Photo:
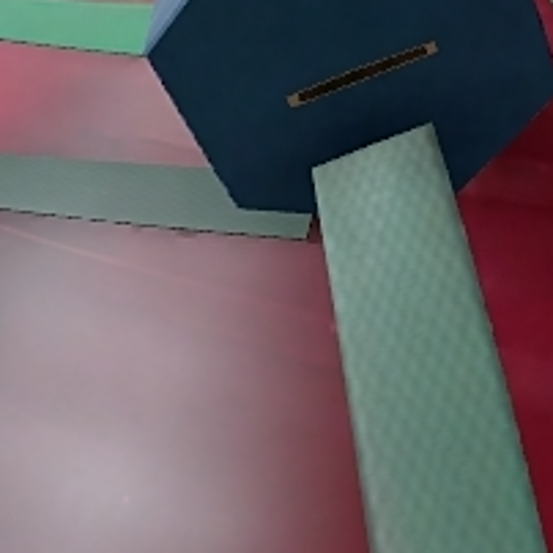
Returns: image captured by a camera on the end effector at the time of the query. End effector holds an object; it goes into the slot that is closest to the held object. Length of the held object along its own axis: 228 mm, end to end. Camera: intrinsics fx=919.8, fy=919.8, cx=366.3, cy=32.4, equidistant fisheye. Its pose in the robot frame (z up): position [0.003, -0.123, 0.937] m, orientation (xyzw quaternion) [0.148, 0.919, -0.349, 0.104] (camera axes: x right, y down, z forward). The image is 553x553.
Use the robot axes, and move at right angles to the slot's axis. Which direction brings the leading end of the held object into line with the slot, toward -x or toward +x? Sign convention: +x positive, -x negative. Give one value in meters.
-0.0015

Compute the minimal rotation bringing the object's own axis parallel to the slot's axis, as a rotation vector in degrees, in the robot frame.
[12, -1, 3]

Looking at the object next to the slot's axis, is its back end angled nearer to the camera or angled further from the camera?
Further

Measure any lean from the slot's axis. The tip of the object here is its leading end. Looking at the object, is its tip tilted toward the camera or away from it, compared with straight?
toward

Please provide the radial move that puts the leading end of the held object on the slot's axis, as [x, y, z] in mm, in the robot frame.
[-1.5, -2.1, 6.2]

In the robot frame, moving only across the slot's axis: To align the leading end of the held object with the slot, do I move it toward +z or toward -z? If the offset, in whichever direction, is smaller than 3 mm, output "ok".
+z

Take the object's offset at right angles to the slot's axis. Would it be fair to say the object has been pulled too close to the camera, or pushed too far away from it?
pushed

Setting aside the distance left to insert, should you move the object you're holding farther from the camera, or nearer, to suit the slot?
Nearer

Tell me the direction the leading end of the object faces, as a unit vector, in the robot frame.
[-0.05, -0.99, -0.12]

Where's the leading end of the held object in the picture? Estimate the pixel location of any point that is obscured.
[372, 144]

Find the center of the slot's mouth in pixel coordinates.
[360, 74]

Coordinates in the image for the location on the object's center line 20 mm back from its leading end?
[394, 278]

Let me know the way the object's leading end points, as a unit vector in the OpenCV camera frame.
[-0.12, -0.65, 0.75]

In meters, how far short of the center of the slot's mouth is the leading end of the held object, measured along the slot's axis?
0.0058 m

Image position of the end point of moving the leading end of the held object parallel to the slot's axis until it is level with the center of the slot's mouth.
[367, 117]

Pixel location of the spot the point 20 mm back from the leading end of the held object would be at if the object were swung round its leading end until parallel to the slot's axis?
[391, 253]

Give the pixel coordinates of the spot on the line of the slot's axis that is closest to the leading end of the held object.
[365, 99]

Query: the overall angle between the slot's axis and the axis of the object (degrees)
12
